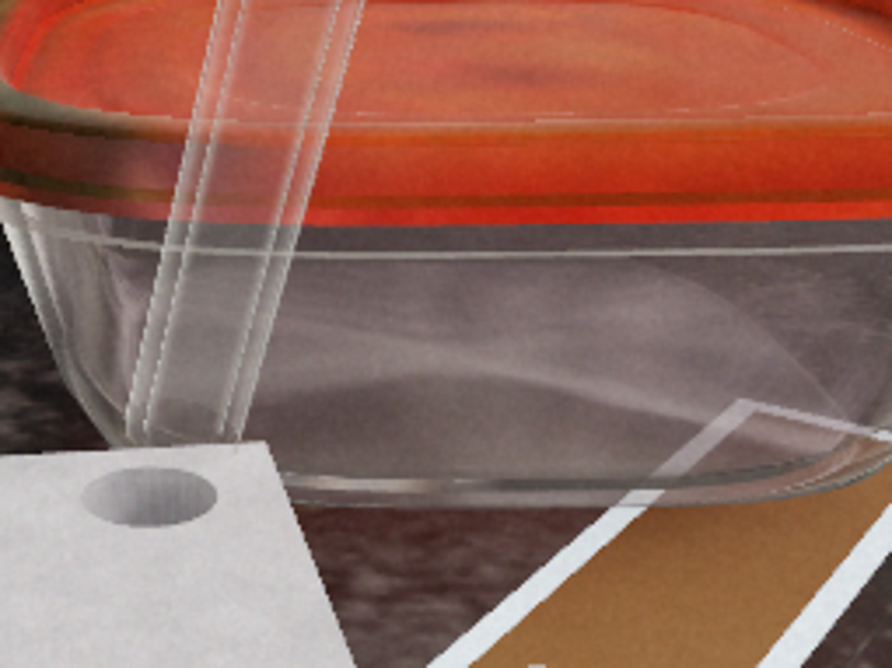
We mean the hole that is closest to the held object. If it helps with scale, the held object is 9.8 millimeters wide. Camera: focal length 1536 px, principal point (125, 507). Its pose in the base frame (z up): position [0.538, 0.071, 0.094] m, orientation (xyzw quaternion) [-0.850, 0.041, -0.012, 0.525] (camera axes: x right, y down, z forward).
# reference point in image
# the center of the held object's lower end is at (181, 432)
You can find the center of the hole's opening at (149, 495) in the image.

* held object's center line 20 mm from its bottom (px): (234, 224)
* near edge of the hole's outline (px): (148, 527)
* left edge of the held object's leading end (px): (124, 423)
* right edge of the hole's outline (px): (218, 495)
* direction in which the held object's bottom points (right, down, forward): [-0.18, 0.77, 0.62]
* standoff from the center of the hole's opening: 2.9 mm
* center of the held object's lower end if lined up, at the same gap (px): (148, 464)
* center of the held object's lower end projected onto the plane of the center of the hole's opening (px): (181, 463)

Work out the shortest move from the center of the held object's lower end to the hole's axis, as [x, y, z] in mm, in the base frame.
[-3.4, -5.8, 0.0]

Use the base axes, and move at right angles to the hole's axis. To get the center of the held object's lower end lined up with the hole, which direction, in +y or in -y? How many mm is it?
5.8 mm -y

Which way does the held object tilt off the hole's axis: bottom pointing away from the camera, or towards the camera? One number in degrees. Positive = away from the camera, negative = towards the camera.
12

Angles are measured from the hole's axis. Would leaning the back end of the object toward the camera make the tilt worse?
Yes

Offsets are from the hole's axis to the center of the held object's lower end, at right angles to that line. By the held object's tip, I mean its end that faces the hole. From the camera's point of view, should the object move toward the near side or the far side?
Toward the near side.

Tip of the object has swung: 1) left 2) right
1

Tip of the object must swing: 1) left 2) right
2

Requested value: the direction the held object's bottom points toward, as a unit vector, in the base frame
[-0.18, 0.22, -0.96]
